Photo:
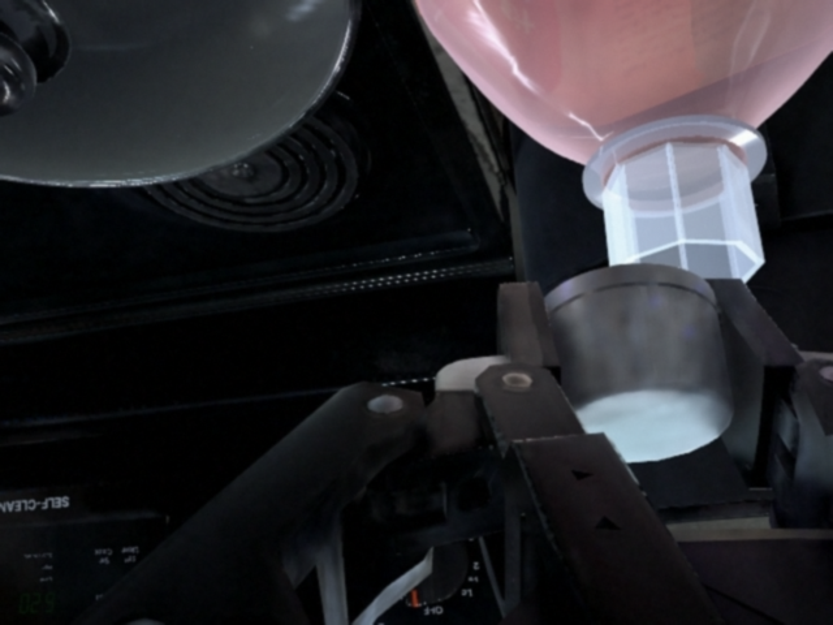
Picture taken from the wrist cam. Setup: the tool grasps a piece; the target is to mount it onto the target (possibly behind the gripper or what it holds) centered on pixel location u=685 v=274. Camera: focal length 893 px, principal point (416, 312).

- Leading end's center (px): (622, 311)
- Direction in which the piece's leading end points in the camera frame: [0.00, -0.84, 0.55]
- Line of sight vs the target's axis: 64°
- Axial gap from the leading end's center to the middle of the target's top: 6.0 mm
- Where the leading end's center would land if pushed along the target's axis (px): (619, 281)
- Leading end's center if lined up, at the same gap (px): (690, 304)
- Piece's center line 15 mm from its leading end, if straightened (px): (632, 389)
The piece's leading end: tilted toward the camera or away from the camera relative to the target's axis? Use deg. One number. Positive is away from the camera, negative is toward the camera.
8
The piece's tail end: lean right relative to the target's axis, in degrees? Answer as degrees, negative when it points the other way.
2
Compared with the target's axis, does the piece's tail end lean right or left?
Right
